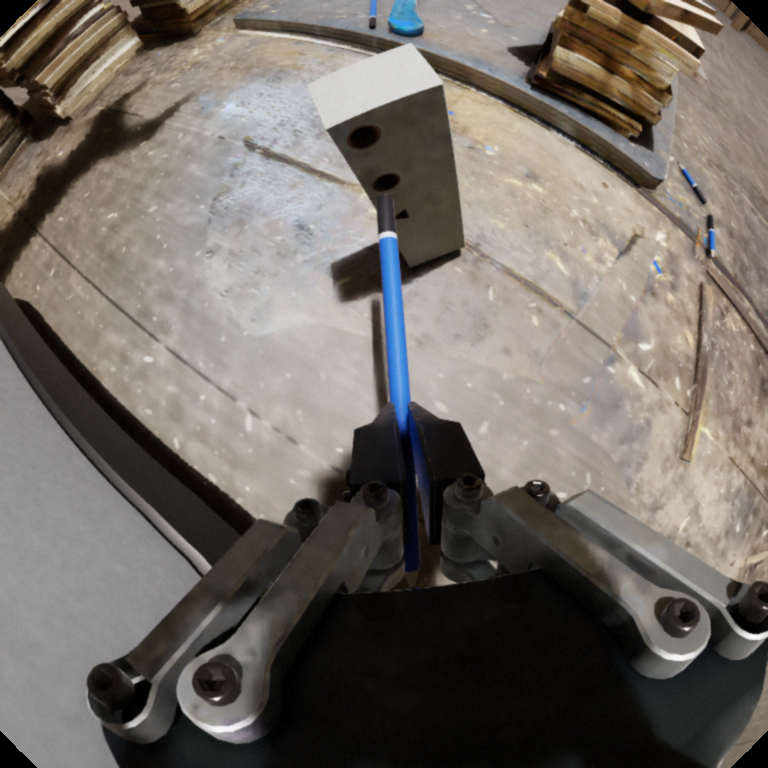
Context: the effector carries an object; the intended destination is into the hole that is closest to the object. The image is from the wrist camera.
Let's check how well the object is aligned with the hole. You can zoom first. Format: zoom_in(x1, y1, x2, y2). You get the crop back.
zoom_in(330, 160, 430, 260)
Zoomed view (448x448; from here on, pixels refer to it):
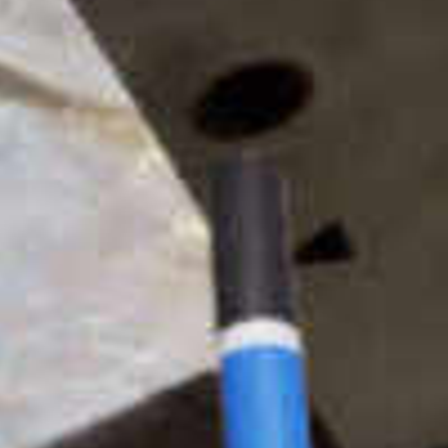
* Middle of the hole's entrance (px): [253, 101]
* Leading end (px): [243, 164]
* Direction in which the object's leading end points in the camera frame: [-0.07, -0.99, 0.09]
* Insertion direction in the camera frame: [-0.32, -0.94, 0.09]
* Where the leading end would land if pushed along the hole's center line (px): [225, 122]
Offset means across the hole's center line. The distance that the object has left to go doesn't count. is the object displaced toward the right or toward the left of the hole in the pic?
toward the left
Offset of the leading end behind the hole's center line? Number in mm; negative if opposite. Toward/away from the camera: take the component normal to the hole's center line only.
1.6
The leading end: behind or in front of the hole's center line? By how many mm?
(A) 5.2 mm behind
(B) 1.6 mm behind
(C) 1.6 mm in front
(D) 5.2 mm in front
B
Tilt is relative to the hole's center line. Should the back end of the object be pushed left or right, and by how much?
Right, 14°
